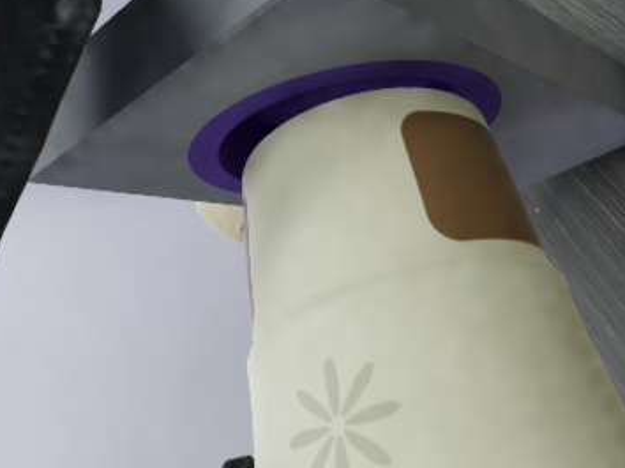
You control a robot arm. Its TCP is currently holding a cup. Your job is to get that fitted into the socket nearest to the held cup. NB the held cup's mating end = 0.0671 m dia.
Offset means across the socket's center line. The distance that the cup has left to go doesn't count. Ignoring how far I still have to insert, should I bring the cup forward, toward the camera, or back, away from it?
I should bring it back.
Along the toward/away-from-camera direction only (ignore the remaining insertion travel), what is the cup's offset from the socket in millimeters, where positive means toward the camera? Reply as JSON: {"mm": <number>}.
{"mm": 6.9}
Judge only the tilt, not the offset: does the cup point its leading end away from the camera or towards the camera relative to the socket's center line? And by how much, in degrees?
7.7° away
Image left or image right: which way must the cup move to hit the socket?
Image left
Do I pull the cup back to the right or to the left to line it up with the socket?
left
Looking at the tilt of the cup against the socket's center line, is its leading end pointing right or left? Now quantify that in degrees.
1.1° left
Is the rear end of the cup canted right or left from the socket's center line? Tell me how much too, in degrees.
1.1° right
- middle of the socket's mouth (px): (349, 139)
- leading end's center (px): (367, 153)
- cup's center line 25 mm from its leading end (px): (388, 243)
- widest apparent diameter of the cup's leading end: 241 px
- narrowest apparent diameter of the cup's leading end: 115 px
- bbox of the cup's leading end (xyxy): [247, 82, 482, 209]
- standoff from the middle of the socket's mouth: 7.6 mm
